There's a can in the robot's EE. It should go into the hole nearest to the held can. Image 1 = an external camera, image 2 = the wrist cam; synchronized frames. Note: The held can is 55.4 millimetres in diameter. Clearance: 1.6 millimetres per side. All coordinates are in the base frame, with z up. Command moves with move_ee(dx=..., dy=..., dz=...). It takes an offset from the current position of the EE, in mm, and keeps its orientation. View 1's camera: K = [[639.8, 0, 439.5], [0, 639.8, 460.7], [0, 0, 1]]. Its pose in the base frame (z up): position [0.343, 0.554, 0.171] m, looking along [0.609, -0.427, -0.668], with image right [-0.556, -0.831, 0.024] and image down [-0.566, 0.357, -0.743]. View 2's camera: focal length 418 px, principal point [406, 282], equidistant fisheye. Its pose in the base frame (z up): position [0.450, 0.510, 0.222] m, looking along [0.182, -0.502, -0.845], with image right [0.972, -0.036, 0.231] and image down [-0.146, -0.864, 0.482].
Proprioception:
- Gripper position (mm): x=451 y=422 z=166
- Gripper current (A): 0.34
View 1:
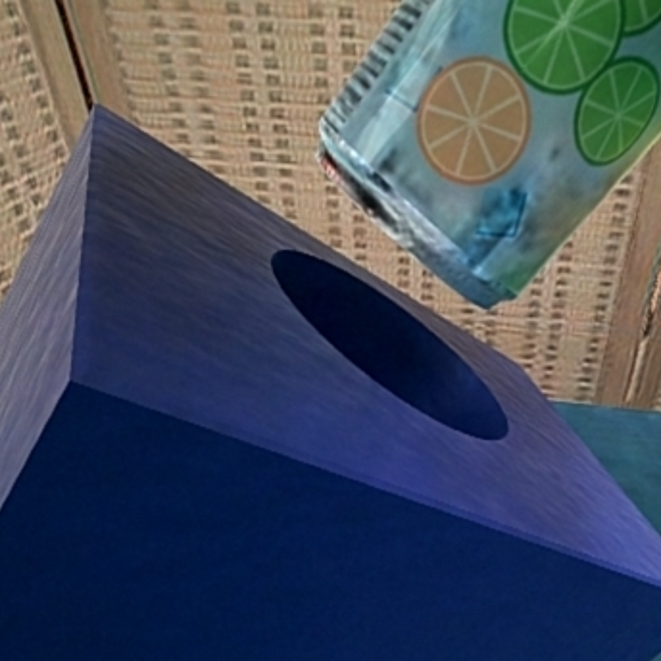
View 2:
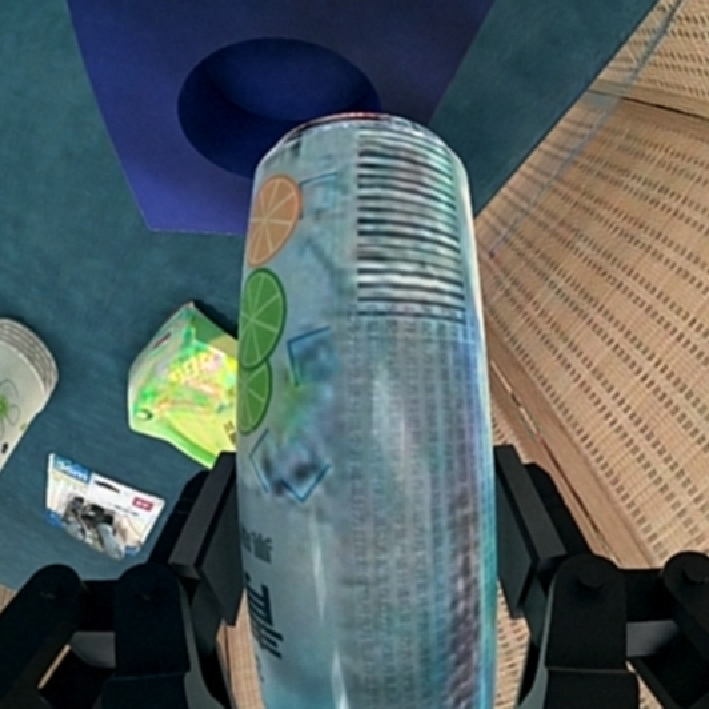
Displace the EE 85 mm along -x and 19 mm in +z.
move_ee(dx=-85, dy=0, dz=19)
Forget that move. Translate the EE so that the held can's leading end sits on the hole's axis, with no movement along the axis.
move_ee(dx=-23, dy=6, dz=0)
